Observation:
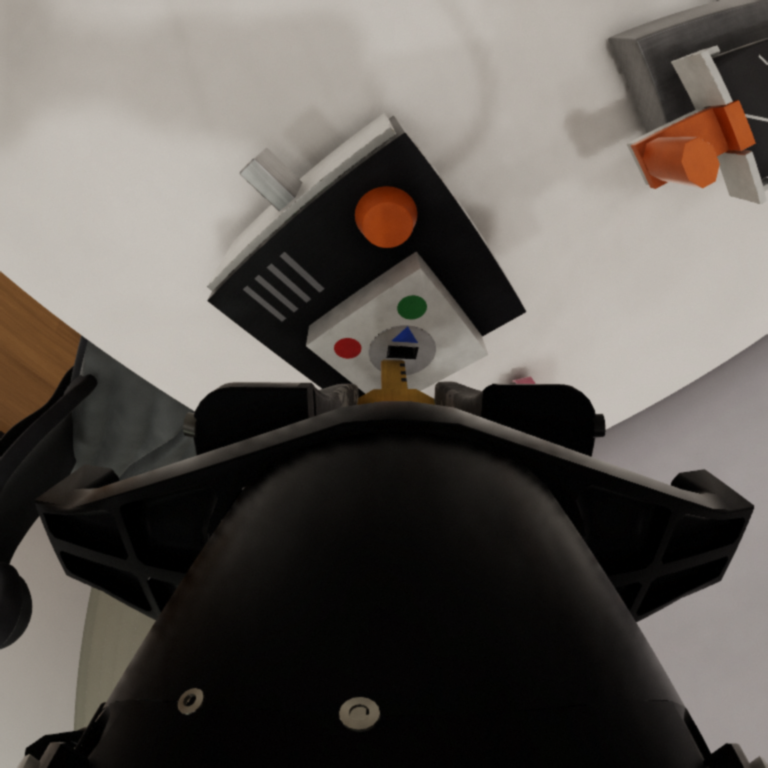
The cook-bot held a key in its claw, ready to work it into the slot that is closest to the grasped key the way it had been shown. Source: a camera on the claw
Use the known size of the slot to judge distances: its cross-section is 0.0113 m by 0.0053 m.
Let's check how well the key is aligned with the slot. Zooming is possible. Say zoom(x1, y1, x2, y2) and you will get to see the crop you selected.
zoom(340, 340, 450, 450)
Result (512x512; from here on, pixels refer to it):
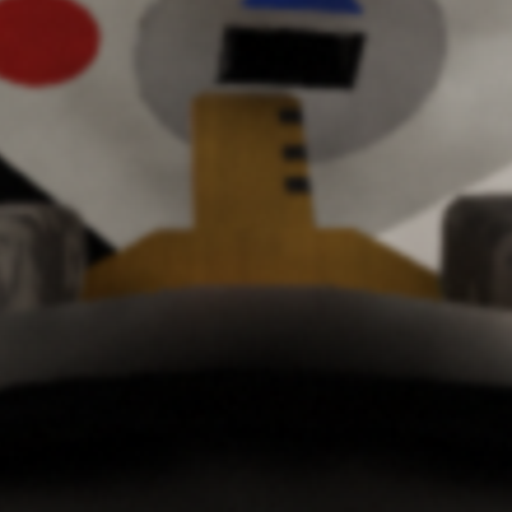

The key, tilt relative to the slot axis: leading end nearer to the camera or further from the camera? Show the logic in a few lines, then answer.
If it were straight, the key would be seen about 44° from end-on
It's seen about 31° from end-on
Its back end leans 44 - 31 = 13° nearer to the camera, so its leading end points further from the camera
Answer: further

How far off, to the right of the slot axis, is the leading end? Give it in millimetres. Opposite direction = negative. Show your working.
Leading end at (244, 99), slot at (290, 58)
Gap along the axis ≈ 5.7 mm
Pushed straight in, it lands at (240, 58)
Its miss has a component of 50.1 px to the left
Scale that way ≈ 10.6 px/mm
Offset = 50.1 / 10.6 = 4.7 mm
Answer: -4.7
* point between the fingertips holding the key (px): (261, 345)
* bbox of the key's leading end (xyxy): [195, 85, 293, 114]
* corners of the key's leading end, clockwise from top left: (195, 86), (293, 85), (292, 113), (195, 114)
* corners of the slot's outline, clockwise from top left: (231, 30), (358, 38), (347, 85), (223, 78)
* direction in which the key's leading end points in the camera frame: [-0.02, -0.56, 0.83]
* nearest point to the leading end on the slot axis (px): (295, 99)
